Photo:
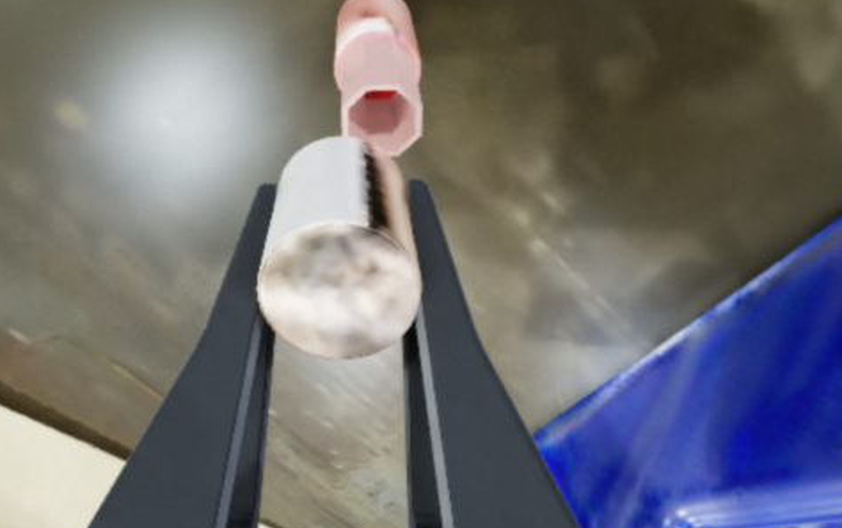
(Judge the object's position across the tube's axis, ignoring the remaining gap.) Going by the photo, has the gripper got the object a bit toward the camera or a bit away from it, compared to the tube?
A bit away from the camera, 1.4 mm.

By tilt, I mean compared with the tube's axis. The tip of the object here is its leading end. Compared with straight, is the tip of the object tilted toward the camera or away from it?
The tip is tilted 6° away from the camera.

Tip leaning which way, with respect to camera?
Away from the camera.

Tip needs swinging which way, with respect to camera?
Toward the camera.

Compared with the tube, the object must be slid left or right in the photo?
Right
